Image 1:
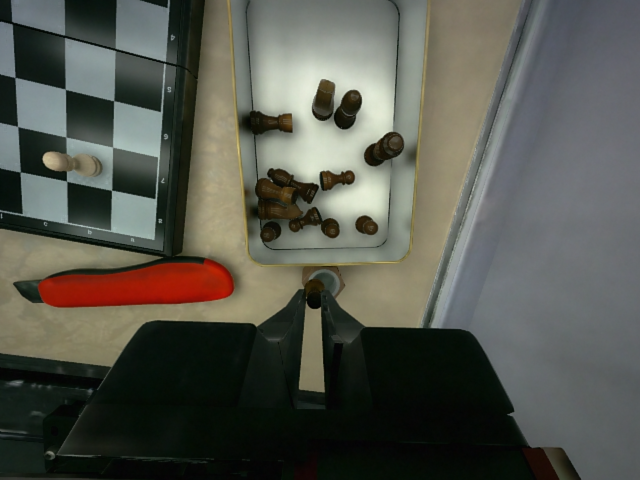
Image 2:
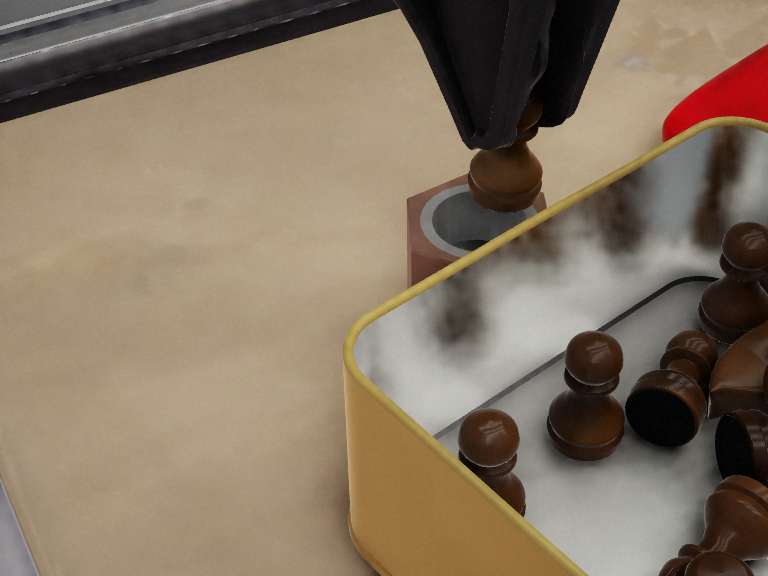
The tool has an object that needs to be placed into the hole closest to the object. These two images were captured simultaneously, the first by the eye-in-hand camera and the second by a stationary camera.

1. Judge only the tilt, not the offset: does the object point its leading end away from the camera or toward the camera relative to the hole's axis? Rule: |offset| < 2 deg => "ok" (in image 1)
Away
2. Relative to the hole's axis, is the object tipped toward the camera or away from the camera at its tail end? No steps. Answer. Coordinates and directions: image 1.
Toward
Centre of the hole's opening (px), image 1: (323, 284)
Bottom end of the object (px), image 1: (314, 287)
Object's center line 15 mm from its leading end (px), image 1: (314, 295)
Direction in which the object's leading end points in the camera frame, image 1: [-0.04, -0.14, 0.99]
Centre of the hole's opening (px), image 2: (479, 220)
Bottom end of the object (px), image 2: (503, 191)
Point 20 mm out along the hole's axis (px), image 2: (482, 146)
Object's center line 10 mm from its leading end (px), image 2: (507, 156)
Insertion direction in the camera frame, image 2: [0.02, 0.74, 0.68]
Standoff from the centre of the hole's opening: 3.8 mm
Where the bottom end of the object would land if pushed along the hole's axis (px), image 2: (502, 205)
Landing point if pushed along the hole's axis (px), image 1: (314, 285)
